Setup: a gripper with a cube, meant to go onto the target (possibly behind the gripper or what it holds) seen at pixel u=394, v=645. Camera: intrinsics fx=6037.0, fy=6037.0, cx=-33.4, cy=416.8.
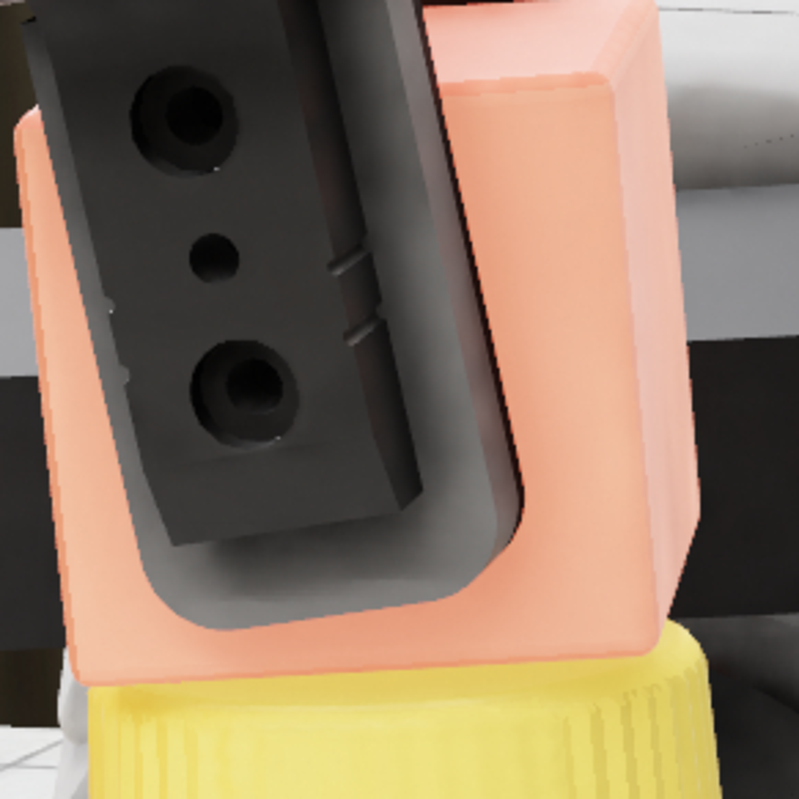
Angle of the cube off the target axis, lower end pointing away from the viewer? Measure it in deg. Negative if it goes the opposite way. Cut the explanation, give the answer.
3
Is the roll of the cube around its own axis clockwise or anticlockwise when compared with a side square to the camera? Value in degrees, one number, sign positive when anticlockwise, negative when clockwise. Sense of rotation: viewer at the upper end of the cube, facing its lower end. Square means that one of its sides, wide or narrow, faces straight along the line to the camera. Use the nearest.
-8
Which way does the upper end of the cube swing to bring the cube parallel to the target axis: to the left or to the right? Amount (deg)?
2° right
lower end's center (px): (396, 606)
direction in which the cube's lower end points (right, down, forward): [0.11, 0.98, 0.19]
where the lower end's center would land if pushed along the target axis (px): (399, 642)
